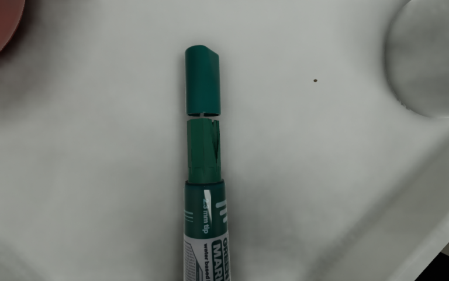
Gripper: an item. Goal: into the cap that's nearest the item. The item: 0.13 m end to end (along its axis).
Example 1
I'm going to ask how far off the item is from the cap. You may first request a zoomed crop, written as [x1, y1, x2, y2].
[130, 100, 270, 240]
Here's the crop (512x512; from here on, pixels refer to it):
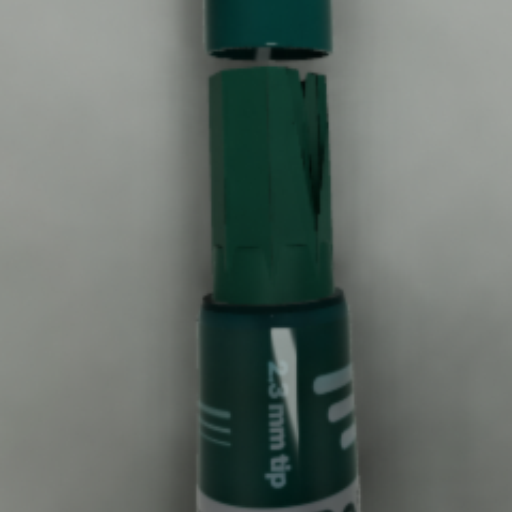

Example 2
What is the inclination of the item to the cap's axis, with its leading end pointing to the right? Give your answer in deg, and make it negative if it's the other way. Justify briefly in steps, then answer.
Leading end at (268, 76)
50 mm back along its center line: (278, 462)
If it were straight, that would be at (275, 448)
The difference has a component of 2.6 px to the right
At about 7.62 px/mm, that's 2.6 / 7.62 = 0.3 mm
Its tail end leans asin(0.3 / 50) = 0° that way
So: 0

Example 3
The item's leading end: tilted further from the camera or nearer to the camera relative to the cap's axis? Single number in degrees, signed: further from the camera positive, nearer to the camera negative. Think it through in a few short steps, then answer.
Leading end at (268, 76)
50 mm back along its center line: (278, 462)
If it were straight, that would be at (275, 448)
The difference has a component of 15.8 px nearer to the camera
At about 3.55 px/mm, that's 15.8 / 3.55 = 4.5 mm
Its tail end leans asin(4.5 / 50) = 5° that way, so its leading end points further from the camera
So: 5

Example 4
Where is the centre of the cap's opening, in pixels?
(269, 54)

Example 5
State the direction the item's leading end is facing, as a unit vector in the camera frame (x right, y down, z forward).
[-0.03, -1.00, 0.06]

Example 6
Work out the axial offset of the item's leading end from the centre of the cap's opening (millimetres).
3.4

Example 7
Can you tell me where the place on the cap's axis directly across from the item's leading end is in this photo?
(269, 78)

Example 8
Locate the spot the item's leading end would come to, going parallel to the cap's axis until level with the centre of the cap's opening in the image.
(267, 50)

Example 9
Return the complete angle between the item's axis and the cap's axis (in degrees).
5
